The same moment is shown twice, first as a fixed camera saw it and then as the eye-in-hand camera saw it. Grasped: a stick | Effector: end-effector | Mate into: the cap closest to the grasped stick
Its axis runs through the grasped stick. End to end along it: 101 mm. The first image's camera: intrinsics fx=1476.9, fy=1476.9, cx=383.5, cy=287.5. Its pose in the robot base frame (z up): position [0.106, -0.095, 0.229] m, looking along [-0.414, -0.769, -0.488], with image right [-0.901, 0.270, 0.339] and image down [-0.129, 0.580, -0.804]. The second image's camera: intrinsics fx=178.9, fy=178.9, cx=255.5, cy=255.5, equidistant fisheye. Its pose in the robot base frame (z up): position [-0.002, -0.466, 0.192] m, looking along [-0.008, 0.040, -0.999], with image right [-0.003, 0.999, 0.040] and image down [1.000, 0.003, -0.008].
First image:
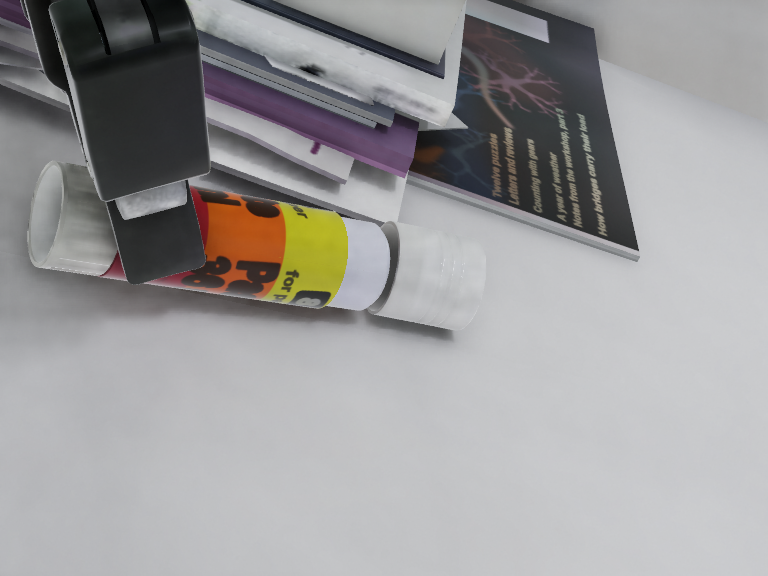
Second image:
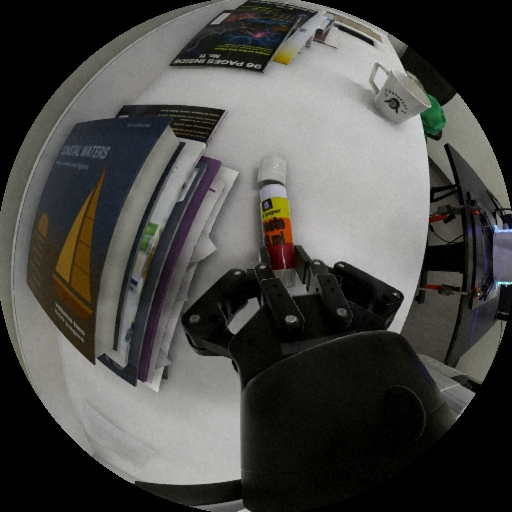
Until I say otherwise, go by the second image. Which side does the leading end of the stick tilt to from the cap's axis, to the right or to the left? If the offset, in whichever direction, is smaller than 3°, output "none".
Left
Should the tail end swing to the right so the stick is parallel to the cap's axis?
No
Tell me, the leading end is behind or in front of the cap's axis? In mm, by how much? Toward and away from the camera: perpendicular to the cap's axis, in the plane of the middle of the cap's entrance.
0 mm
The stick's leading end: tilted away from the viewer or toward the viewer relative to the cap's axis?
Away
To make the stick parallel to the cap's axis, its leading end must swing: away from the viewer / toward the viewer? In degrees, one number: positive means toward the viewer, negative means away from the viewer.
+3
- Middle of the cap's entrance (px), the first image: (380, 267)
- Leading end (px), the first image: (370, 267)
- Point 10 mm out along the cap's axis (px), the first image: (350, 261)
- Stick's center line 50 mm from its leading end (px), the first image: (219, 242)
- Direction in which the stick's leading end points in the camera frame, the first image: [0.85, 0.13, 0.50]
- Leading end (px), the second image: (272, 188)
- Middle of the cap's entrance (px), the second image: (271, 185)
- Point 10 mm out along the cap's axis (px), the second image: (270, 193)
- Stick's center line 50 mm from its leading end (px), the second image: (277, 234)
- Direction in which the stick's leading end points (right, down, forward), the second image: [-0.08, -0.99, 0.07]
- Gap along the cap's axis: 4 mm
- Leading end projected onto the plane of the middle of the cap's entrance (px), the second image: (272, 185)
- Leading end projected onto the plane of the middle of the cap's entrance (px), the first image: (382, 269)
